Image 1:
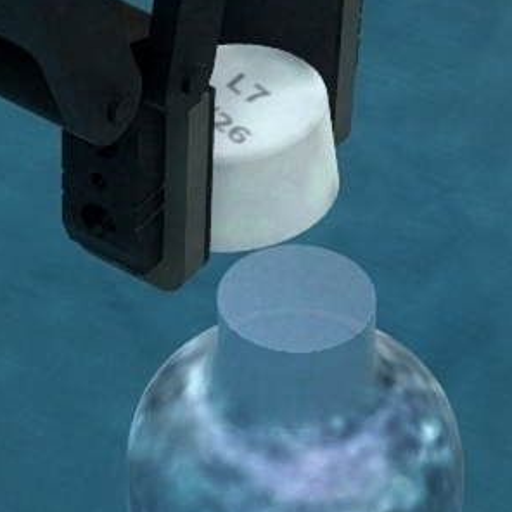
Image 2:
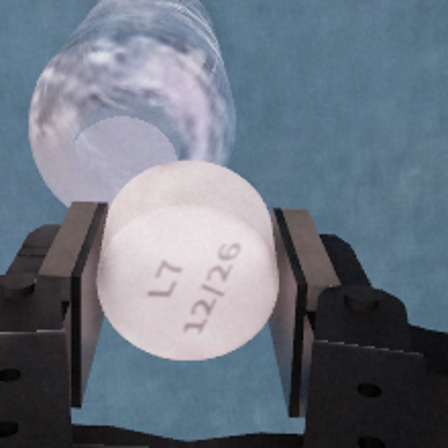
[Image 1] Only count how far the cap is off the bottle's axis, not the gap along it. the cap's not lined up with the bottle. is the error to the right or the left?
to the left
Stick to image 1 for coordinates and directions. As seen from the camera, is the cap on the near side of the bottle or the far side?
near
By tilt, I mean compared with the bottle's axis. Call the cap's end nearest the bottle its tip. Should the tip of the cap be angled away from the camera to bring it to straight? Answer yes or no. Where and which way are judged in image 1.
yes
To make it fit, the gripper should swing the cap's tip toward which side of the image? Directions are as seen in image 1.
Left
